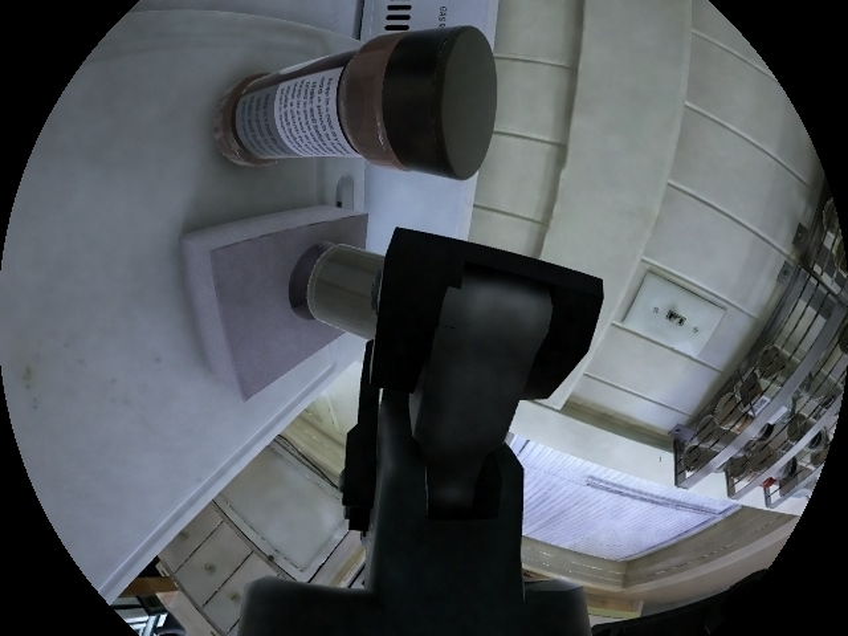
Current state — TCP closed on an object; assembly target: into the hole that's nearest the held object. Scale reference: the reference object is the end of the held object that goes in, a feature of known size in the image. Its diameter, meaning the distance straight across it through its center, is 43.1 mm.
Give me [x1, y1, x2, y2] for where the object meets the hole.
[260, 210, 400, 350]
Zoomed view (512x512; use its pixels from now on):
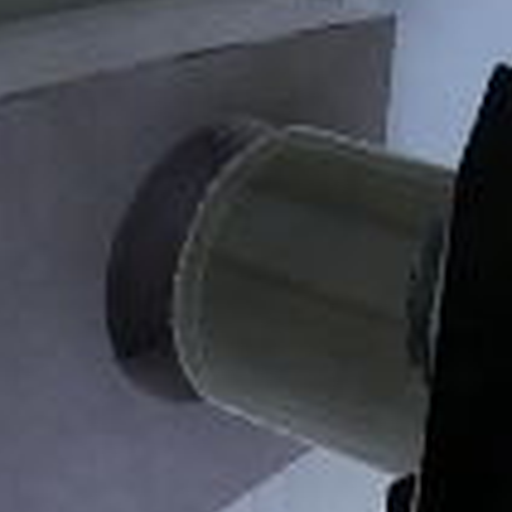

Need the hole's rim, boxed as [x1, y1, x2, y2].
[104, 118, 310, 403]

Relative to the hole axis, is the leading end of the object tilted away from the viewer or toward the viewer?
toward

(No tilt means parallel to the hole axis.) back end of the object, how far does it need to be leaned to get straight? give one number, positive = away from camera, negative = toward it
-9°

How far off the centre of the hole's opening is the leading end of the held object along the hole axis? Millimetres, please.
3.6 mm

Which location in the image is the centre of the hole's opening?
[216, 263]

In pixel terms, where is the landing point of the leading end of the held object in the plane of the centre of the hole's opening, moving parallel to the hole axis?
[230, 254]

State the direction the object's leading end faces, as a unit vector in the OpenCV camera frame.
[-0.93, -0.33, 0.17]

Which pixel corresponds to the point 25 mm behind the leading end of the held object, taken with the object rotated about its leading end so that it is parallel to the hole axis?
[379, 309]

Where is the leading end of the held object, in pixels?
[247, 260]

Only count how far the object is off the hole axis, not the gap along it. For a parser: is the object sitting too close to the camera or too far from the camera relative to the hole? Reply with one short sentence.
It is too far from the camera.

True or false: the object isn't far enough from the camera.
False

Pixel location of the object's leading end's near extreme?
[179, 233]

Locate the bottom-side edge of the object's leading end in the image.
[204, 387]

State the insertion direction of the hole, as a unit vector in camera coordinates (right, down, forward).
[-0.89, -0.33, 0.32]
